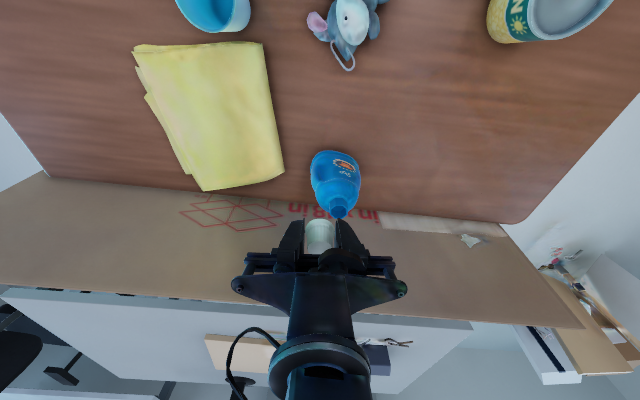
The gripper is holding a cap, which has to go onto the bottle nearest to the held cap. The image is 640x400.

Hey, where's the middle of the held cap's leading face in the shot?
(319, 228)
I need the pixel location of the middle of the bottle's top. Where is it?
(338, 211)
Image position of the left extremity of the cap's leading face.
(305, 229)
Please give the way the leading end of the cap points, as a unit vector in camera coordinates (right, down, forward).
[0.01, -0.58, 0.81]
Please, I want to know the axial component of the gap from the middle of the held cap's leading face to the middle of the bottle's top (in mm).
36.0
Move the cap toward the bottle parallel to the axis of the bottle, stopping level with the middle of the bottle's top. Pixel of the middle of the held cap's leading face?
(320, 205)
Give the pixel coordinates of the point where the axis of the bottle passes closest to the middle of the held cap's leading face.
(341, 236)
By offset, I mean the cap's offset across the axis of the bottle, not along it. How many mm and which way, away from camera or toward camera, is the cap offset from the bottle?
9.8 mm toward the camera.
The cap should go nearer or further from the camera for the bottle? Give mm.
Further, 9.8 mm.
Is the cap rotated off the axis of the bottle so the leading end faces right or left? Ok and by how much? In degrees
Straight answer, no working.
1 deg left
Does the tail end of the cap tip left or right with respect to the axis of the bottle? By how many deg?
1 deg right
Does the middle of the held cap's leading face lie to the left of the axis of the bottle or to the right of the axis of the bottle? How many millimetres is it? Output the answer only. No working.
19.0 mm left
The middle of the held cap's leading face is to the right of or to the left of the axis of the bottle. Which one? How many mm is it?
19.0 mm left
